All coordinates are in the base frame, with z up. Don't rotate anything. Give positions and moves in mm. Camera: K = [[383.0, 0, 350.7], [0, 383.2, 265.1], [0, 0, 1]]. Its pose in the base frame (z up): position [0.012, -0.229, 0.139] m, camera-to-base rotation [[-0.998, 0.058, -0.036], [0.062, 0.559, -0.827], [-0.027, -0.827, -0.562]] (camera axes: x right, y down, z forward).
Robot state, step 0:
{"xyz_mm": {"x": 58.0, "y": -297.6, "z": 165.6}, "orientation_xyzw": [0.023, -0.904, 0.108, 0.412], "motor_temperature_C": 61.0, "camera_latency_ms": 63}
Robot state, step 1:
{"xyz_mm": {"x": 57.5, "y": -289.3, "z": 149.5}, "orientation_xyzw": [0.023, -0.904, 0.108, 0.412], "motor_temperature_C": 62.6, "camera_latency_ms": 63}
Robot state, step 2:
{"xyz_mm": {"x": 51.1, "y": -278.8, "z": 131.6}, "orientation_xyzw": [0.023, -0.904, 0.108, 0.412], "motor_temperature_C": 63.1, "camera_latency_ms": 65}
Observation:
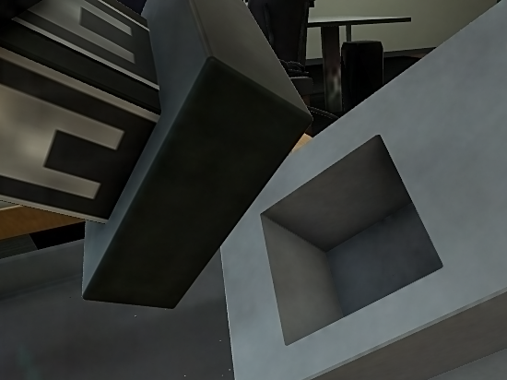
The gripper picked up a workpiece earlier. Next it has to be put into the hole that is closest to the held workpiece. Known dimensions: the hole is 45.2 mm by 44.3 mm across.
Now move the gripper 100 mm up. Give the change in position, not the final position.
{"x": 0.0, "y": 0.0, "z": 100.0}
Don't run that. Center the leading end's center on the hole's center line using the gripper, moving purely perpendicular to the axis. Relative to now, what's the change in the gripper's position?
{"x": 0.2, "y": 0.3, "z": -0.3}
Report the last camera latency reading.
65 ms
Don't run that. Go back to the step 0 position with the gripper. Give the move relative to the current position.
{"x": 6.9, "y": -18.8, "z": 34.0}
